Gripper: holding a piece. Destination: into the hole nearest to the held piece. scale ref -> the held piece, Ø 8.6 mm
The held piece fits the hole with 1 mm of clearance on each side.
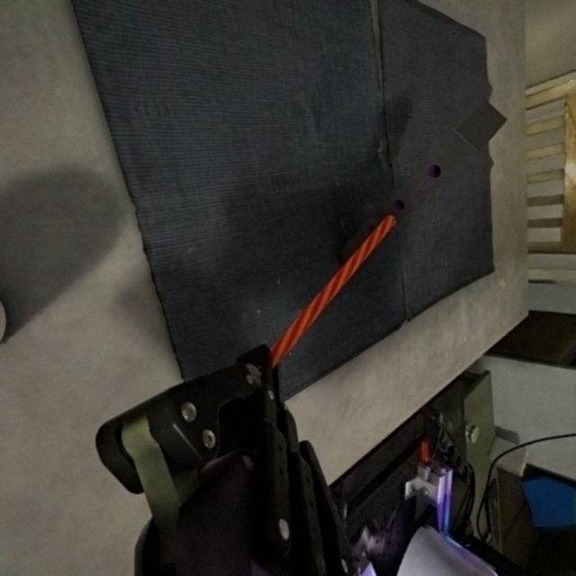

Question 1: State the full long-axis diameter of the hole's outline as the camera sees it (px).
12 px

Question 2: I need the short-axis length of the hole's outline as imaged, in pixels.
10 px

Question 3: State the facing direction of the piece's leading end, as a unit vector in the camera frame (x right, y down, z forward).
[0.61, -0.63, 0.48]

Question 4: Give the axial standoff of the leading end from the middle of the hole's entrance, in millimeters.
23.6 mm

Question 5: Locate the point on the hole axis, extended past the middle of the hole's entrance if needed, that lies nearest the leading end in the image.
(385, 219)

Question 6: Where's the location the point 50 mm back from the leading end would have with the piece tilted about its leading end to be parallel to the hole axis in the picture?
(358, 254)

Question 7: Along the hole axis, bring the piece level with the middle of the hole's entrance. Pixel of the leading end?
(404, 205)

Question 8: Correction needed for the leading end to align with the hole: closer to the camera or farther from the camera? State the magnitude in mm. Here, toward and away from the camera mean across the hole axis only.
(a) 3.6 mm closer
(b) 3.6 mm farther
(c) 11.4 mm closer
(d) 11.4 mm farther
b

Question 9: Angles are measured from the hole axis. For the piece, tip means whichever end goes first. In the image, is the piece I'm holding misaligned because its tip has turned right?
No

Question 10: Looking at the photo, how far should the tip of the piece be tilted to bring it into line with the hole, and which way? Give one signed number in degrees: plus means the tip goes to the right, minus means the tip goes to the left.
1.7°

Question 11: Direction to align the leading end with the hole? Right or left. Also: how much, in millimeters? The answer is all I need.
Left, 3.7 mm

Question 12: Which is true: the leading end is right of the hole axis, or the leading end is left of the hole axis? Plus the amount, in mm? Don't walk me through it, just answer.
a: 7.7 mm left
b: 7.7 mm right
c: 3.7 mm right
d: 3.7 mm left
c

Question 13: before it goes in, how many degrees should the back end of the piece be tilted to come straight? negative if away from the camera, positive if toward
-2.6°

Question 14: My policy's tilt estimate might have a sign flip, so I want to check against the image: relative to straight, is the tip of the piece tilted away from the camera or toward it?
The tip is tilted away from the camera.
